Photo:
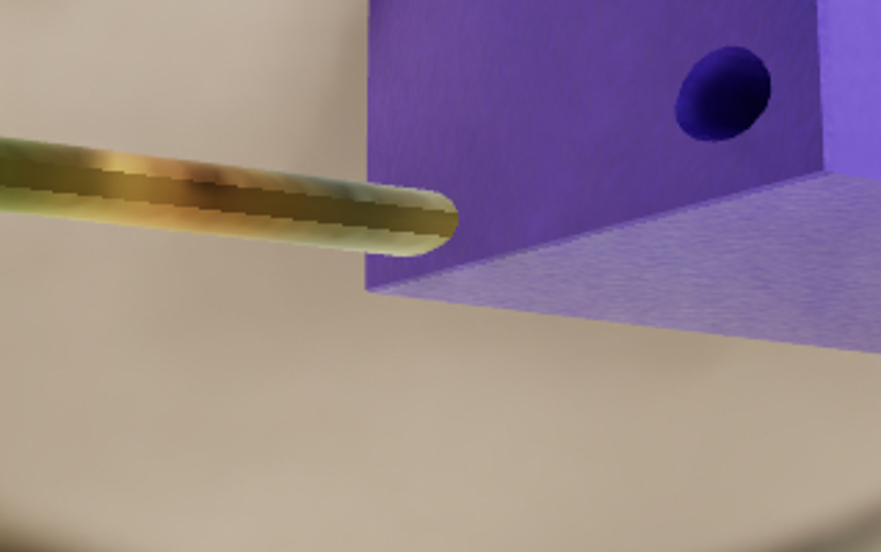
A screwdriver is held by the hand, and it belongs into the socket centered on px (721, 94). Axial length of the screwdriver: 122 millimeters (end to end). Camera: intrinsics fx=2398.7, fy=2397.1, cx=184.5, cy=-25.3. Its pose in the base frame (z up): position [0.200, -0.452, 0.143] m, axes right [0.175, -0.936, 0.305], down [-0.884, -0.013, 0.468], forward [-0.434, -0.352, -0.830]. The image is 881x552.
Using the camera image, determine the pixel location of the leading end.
(418, 223)
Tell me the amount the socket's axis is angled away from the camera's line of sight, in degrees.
52.4 deg
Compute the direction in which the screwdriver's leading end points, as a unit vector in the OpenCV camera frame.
[0.78, 0.16, 0.61]
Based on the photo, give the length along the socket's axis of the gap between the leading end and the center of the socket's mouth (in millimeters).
21.3 mm
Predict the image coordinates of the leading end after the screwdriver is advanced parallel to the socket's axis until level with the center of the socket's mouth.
(744, 267)
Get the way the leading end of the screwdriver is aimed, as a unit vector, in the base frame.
[-0.26, -0.94, -0.19]
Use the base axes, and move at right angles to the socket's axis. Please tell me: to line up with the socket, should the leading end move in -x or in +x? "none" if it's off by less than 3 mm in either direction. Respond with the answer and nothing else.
+x
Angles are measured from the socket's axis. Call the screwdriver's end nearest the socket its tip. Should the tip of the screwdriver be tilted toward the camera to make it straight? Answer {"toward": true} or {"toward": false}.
{"toward": true}
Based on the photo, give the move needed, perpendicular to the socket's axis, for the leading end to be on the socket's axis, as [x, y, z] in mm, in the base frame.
[6.4, -1.1, -8.1]
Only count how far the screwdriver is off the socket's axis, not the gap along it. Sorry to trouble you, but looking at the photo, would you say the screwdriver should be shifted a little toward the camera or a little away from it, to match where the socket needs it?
away
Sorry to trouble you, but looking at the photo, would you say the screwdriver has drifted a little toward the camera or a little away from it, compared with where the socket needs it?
toward
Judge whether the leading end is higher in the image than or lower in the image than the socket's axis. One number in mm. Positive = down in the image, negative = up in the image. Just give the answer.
9.5
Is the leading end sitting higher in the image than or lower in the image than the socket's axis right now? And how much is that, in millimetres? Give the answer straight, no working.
lower, 9.5 mm
